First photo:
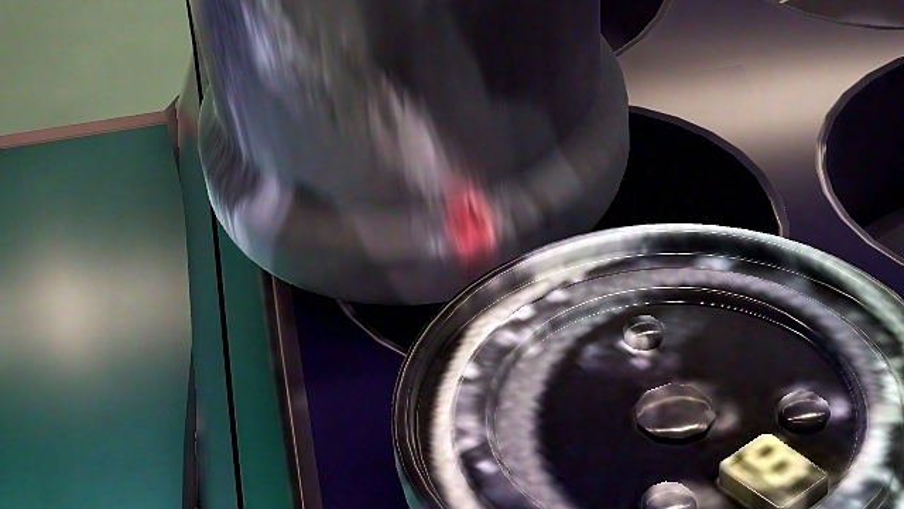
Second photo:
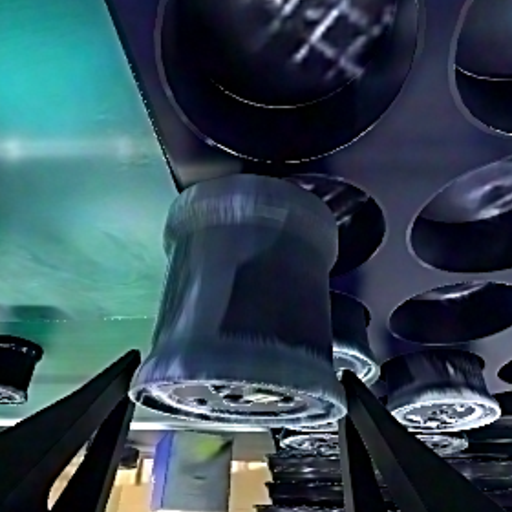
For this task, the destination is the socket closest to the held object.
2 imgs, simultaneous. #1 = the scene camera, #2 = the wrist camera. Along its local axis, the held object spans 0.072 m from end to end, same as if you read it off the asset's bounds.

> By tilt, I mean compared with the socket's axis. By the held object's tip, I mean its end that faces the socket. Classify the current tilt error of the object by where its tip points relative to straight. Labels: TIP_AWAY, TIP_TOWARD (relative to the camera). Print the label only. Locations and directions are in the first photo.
TIP_AWAY

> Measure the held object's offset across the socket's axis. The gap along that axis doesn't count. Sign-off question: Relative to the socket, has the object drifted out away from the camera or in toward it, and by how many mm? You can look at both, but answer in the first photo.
Out away from the camera, 12.4 mm

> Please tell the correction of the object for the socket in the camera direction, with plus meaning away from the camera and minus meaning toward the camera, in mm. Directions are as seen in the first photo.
-12.4 mm

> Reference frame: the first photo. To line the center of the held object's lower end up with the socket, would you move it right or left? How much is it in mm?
21.5 mm right

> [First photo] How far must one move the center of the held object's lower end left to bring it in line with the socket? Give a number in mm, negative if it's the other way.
-21.5

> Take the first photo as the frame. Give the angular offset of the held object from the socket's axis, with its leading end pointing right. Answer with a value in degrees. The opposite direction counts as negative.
1
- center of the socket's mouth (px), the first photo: (552, 231)
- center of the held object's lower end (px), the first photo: (417, 155)
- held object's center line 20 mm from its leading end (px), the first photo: (405, 63)
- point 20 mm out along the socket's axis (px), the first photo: (548, 132)
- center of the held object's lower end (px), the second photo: (251, 231)
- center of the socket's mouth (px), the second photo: (300, 237)
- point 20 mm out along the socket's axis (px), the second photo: (301, 272)
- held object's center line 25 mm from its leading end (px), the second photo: (246, 284)
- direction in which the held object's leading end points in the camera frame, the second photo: [0.07, -0.88, 0.47]
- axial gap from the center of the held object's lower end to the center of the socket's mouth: 8.3 mm
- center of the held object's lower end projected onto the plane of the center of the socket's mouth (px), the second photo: (251, 217)
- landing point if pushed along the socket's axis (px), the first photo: (421, 195)

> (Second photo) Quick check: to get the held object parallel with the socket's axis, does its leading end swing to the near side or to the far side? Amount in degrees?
6° to the far side

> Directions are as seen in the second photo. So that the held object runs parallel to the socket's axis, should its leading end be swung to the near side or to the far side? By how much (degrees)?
6° to the far side

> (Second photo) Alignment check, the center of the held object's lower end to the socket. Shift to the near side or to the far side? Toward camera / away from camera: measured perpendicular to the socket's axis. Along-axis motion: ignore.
far side

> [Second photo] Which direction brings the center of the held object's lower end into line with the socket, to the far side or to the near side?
far side
